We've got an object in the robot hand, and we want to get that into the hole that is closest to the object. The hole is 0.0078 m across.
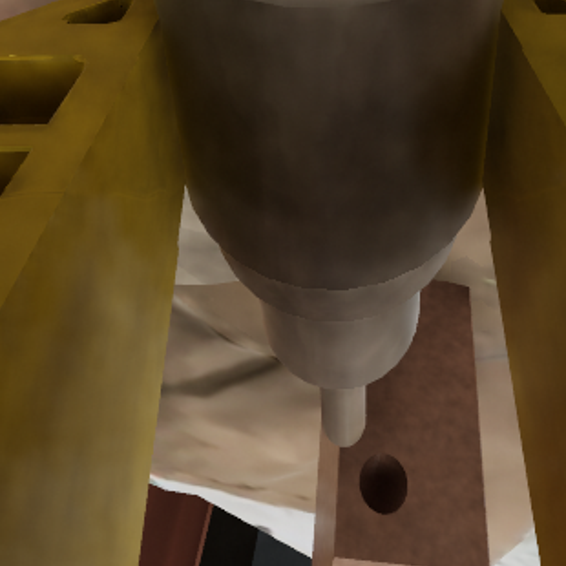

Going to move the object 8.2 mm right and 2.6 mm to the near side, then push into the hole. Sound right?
Not yet. Swing the object's back end 7.3° right, pivoting on its leading end. Then make that move, and slide it straight in.
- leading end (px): [344, 422]
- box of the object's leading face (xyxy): [322, 397, 365, 448]
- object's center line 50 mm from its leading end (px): [338, 225]
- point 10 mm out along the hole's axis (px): [392, 455]
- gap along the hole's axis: 7.1 mm
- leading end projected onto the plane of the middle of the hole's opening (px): [339, 442]
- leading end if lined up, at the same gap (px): [389, 463]
